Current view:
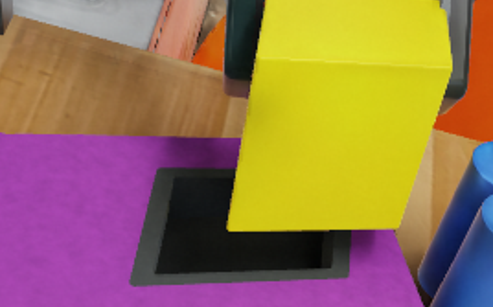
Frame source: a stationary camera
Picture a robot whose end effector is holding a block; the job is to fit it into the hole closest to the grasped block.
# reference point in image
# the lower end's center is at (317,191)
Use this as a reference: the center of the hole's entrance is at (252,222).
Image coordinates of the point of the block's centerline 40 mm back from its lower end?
(359,26)
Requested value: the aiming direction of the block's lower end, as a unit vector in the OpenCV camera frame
[-0.23, 0.67, 0.71]
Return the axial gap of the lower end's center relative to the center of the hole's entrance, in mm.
8.4 mm
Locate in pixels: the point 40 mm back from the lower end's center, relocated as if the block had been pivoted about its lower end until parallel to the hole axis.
(366,40)
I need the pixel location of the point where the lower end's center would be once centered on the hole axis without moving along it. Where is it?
(258,195)
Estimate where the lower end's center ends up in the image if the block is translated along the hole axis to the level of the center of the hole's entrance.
(309,217)
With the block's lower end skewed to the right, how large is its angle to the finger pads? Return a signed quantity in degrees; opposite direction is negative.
-5
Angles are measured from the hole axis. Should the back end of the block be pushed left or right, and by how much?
Right, 3°
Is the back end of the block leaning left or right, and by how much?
Left, 3°
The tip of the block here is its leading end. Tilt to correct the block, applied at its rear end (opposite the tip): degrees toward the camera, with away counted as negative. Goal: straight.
6°
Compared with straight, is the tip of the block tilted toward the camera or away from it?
The tip is tilted 6° toward the camera.
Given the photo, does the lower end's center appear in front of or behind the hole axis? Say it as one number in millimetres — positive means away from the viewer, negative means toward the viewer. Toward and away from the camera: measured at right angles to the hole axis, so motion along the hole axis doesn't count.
7.0
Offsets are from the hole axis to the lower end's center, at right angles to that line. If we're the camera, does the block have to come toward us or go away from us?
toward us
